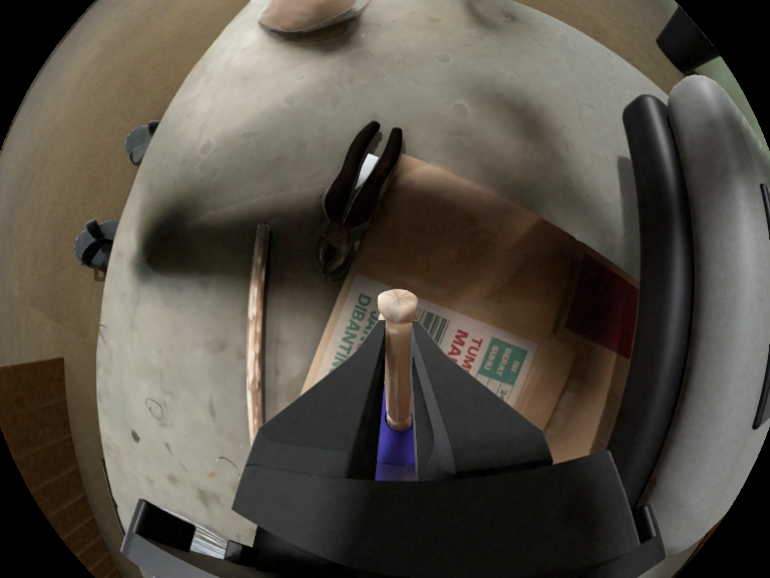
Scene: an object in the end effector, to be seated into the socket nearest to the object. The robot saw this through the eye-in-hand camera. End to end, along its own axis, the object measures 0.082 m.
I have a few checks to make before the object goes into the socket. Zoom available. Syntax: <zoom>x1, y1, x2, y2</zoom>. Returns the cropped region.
<zoom>330, 320, 450, 440</zoom>
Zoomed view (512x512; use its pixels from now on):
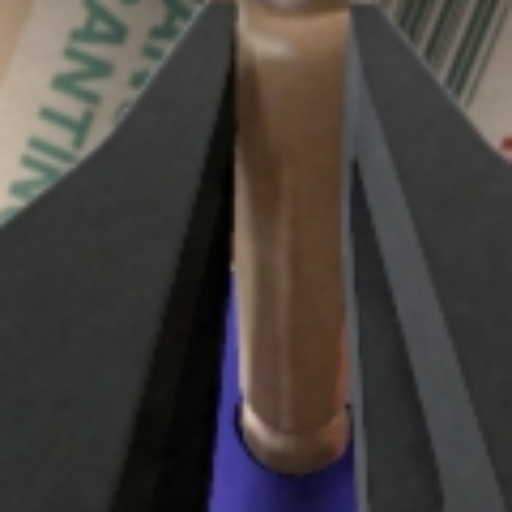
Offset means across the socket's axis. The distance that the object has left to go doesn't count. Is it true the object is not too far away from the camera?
Yes
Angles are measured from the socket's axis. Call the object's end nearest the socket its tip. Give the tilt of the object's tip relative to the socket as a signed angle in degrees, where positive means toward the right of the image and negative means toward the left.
+7°
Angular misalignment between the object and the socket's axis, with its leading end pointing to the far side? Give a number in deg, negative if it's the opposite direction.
-4
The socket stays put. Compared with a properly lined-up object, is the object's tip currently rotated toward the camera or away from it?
The tip is rotated 4° toward the camera.
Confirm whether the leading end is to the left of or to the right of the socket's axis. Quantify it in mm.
Right, 0.8 mm
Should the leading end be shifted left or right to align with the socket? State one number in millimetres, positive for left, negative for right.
0.8
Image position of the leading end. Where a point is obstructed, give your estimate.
(294, 433)
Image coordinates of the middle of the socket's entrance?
(290, 427)
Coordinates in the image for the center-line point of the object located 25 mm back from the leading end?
(294, 313)
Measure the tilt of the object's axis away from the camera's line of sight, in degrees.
36°
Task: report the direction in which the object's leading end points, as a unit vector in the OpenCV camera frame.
[0.04, 0.89, 0.45]
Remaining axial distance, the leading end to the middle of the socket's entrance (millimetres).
3.0 mm
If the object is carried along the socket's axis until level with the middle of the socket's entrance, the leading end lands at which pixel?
(292, 444)
